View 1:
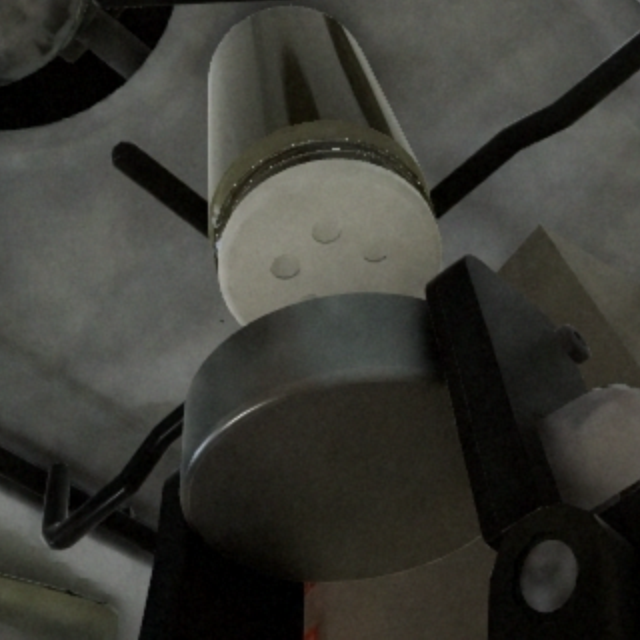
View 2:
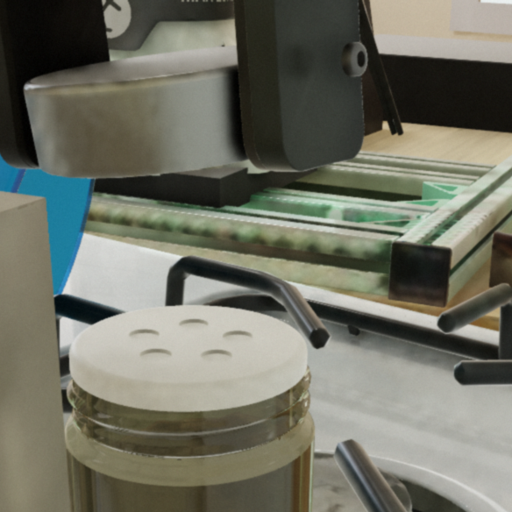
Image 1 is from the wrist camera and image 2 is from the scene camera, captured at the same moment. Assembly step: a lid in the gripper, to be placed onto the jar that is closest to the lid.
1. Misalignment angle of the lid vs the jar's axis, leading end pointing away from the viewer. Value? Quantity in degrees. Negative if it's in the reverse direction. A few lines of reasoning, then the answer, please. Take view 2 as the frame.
If it were straight, the lid would be seen about 80° from end-on
It's seen about 81° from end-on
Its tail end leans 81 - 80 = 1° away from the viewer, so its leading end points toward the viewer
Answer: -1

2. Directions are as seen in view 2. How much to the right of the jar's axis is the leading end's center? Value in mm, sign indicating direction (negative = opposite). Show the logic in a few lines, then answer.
Leading end at (182, 147), jar at (189, 340)
Gap along the axis ≈ 31.8 mm
Pushed straight on, it lands at (184, 335)
Its miss has a component of 4.8 px to the left
Scale that way ≈ 6.0 px/mm
Offset = 4.8 / 6.0 = 0.8 mm
Answer: -0.8

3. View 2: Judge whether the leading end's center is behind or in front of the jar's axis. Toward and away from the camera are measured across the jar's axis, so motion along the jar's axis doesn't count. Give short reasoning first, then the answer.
View 2: leading end at (182, 147), jar at (189, 340)
View 1: leading end at (347, 406), jar at (333, 270)
Let g be the gap along the axis, d the offset away from view 2's camera, and s the offset to the right in view 2
s ≈ -0.8 mm
In view 2 it looks 30.6 mm out along the axis: 0.94 g + 0.35 d = 30.6
In view 1 it looks -2.4 mm across the axis (right is positive): -0.96 d + 0.28 s = -2.4
Solving: g = 31.7 mm, d = 2.3 mm
Answer: Behind
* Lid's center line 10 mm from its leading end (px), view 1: (357, 470)
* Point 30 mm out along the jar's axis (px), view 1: (362, 392)
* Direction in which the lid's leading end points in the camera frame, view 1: [-0.11, -0.57, 0.81]
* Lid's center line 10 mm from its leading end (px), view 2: (172, 82)
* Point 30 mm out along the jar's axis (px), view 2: (187, 161)
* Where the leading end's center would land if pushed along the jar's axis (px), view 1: (319, 274)

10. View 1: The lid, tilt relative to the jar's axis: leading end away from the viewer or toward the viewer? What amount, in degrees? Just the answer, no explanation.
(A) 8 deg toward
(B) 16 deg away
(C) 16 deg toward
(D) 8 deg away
A

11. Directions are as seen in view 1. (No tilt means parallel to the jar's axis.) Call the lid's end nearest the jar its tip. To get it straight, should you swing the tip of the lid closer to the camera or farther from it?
farther

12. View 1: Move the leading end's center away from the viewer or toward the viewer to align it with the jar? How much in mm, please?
Toward, 0.2 mm
